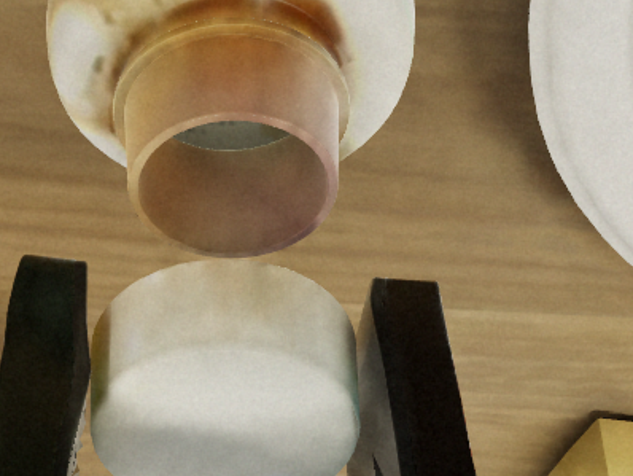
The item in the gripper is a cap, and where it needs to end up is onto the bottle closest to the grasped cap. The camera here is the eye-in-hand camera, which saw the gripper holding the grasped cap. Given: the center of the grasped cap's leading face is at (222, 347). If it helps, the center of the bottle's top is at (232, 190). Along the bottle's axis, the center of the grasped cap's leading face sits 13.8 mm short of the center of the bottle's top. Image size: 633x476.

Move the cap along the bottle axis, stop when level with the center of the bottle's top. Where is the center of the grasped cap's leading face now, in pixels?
(220, 247)
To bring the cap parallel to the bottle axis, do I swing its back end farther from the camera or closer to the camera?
Farther
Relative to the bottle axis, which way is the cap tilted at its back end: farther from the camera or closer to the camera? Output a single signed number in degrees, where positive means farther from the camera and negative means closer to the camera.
-3
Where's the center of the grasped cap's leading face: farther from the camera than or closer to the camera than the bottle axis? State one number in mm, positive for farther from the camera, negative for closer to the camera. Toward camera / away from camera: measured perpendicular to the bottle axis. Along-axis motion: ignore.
9
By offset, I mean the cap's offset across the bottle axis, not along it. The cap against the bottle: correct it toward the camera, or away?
toward the camera
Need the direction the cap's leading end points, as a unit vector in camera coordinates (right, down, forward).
[0.03, -0.69, 0.72]
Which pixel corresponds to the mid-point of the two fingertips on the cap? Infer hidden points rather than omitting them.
(221, 321)
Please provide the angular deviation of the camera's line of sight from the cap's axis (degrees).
50°
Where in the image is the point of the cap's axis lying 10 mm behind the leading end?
(224, 425)
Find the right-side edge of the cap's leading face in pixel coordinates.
(356, 344)
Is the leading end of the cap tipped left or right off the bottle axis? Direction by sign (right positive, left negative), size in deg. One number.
0
